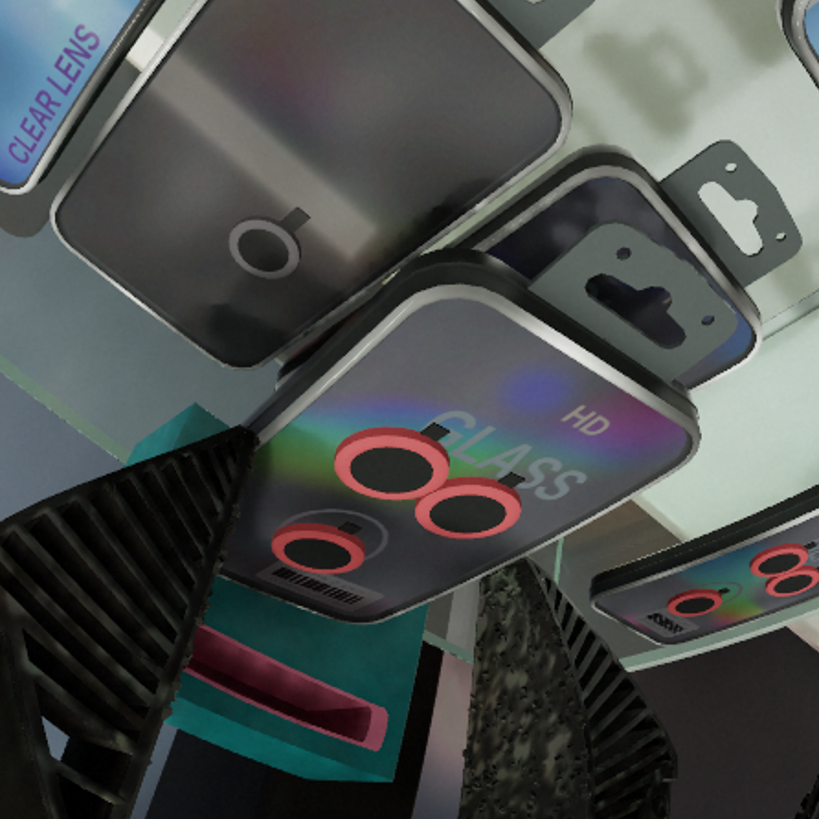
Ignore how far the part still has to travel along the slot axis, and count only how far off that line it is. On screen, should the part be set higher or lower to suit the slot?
lower
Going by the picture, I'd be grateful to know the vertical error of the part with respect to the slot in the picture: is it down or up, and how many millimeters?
Up, 26.9 mm
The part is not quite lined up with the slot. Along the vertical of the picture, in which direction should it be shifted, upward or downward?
Downward
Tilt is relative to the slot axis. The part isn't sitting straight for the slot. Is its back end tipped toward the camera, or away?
Toward
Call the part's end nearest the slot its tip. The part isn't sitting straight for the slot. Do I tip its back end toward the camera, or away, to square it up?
Away
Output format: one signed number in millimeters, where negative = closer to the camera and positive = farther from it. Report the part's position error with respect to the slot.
-11.6
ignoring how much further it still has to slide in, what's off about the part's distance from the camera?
it's too close
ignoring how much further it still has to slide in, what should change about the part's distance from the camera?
make it farther
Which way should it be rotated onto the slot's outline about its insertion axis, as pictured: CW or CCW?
CW
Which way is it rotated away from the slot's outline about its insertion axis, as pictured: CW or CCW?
CCW
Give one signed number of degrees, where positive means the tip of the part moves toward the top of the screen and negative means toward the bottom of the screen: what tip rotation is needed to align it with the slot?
7
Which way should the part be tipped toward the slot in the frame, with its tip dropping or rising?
rising
